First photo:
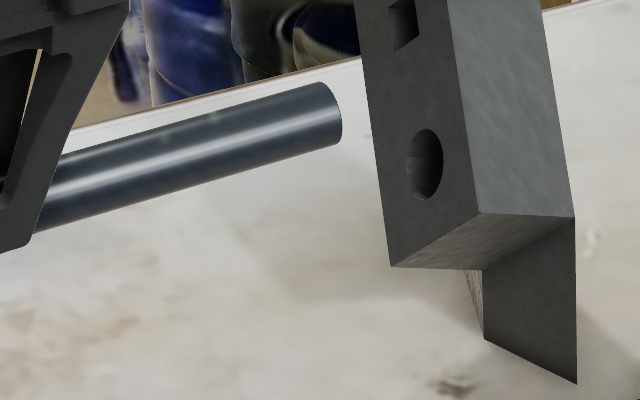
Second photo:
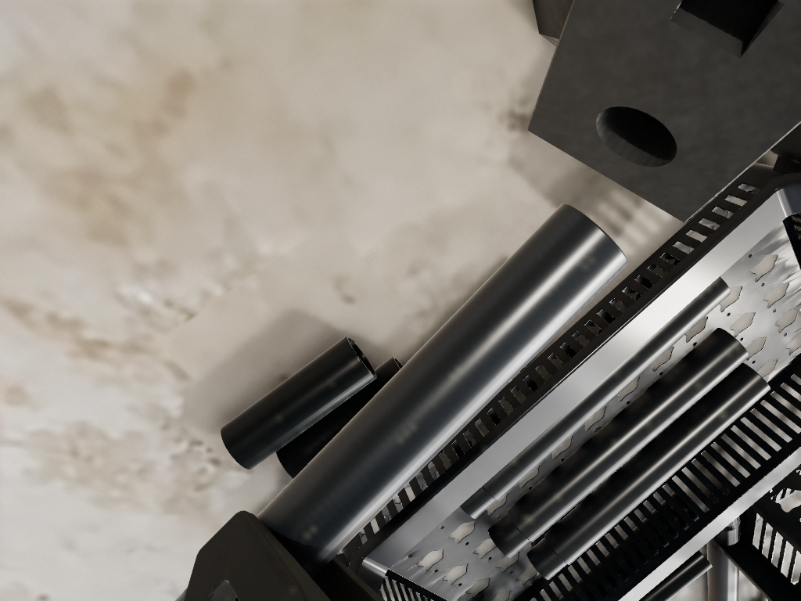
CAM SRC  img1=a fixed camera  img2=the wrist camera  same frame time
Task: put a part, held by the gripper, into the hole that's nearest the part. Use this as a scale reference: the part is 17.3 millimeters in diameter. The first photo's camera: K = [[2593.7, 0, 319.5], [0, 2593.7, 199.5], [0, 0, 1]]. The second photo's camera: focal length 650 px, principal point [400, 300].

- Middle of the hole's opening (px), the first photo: [424, 164]
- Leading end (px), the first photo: [327, 112]
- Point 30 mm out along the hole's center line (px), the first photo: [327, 158]
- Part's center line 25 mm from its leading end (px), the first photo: [242, 137]
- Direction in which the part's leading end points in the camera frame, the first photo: [0.88, -0.27, 0.39]
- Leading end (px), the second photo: [594, 233]
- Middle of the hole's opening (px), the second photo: [635, 137]
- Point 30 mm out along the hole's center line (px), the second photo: [567, 242]
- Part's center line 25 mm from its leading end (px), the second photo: [505, 323]
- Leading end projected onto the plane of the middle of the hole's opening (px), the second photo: [668, 118]
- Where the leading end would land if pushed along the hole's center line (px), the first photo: [424, 119]
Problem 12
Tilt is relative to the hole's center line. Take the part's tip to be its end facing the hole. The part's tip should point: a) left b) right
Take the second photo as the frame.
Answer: a
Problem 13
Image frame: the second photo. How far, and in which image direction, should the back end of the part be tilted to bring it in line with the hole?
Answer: 12° to the right
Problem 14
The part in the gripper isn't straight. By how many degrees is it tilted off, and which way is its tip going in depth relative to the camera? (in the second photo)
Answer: 15°, tip toward the camera
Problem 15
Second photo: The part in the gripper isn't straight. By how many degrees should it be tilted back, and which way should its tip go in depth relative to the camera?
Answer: 15°, tip away from the camera
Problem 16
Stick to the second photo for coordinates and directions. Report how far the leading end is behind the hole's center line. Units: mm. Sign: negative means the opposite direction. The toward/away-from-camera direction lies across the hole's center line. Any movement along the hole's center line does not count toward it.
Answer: -11.5
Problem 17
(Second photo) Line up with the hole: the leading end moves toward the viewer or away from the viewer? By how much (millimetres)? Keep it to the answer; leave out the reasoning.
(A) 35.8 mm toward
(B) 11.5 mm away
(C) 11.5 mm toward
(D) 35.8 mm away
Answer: B
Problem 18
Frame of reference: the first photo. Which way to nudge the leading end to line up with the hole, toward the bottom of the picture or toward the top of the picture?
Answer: Down
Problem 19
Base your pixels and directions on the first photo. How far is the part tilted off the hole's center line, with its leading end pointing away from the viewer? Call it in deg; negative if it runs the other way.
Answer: -5
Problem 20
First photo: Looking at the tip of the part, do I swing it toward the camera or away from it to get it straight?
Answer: Away
